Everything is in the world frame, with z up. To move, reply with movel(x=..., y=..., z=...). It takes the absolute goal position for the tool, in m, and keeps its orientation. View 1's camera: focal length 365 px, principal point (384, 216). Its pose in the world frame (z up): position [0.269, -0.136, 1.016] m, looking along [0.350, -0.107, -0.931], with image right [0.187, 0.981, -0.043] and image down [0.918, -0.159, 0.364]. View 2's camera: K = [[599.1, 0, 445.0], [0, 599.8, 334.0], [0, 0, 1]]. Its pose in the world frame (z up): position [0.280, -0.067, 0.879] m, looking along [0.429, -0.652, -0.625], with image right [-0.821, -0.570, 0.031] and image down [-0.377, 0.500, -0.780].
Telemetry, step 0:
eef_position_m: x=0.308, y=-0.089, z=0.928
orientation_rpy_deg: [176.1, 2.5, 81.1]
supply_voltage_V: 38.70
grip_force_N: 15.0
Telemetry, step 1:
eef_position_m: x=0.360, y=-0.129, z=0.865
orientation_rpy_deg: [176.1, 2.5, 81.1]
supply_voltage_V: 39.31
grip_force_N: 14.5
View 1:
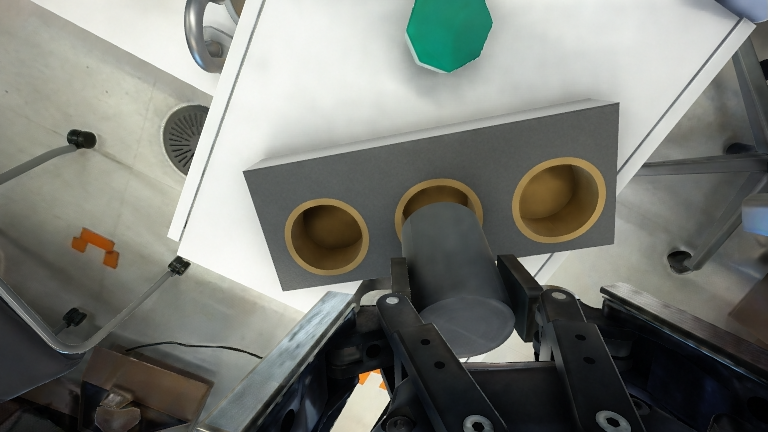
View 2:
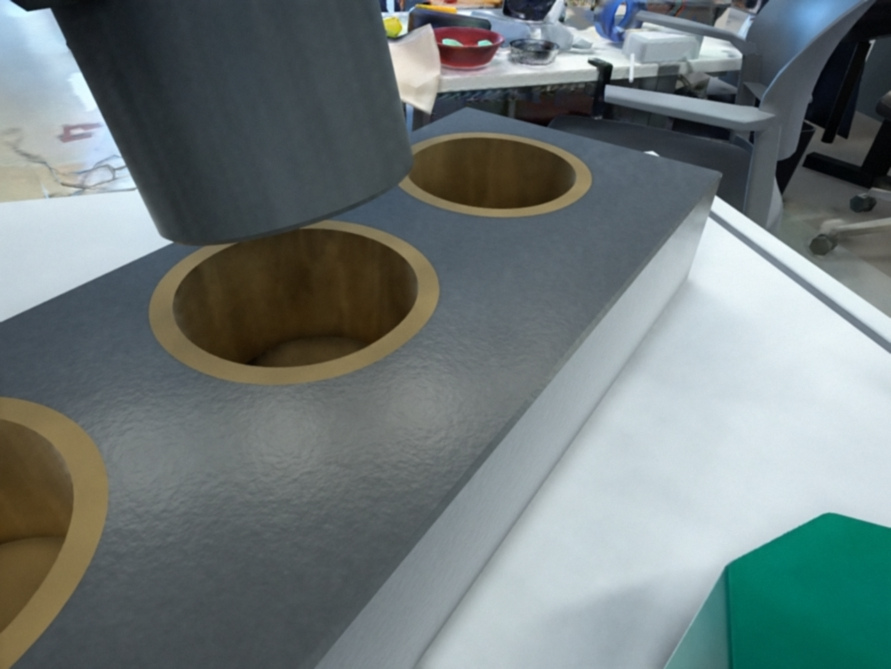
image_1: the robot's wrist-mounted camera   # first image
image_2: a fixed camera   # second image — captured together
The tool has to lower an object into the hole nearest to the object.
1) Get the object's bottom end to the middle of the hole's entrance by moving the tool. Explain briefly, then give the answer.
Now at x=0.360, y=-0.129, z=0.865
Move by x=0.001, y=0.001, z=-0.018
x: 0.360 + 0.001 = 0.361
y: -0.129 + 0.001 = -0.128
z: 0.865 - 0.018 = 0.847
Answer: movel(x=0.361, y=-0.128, z=0.847)
